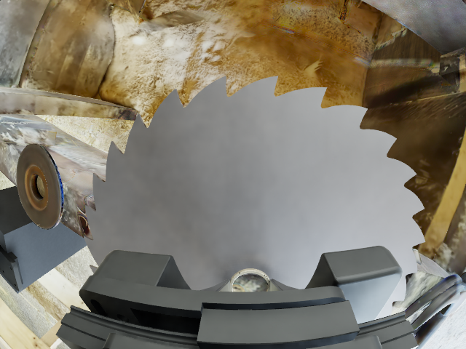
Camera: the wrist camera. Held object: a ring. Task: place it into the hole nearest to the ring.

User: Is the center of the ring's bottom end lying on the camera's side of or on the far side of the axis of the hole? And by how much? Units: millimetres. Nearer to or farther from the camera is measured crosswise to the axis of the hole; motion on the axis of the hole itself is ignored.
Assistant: Camera's side, 8.0 mm
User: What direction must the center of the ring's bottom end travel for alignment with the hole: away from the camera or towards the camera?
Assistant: Away
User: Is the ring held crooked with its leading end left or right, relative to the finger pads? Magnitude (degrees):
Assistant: Hard to tell from this view: somewhere between 10 deg left and 40 deg right. I'd look again from closer, or from another side.
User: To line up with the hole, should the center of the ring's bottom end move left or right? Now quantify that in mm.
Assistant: Right, 0.5 mm
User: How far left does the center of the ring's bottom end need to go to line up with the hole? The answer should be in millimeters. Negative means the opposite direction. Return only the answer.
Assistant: -0.5
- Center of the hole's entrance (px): [250, 289]
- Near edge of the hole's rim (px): [251, 274]
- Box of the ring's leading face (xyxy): [229, 268, 270, 301]
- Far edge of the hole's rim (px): [249, 303]
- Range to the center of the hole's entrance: 17.8 cm
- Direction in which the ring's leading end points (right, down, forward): [0.07, -0.07, 0.99]
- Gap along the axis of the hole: 4.9 mm
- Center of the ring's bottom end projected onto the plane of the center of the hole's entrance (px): [250, 281]
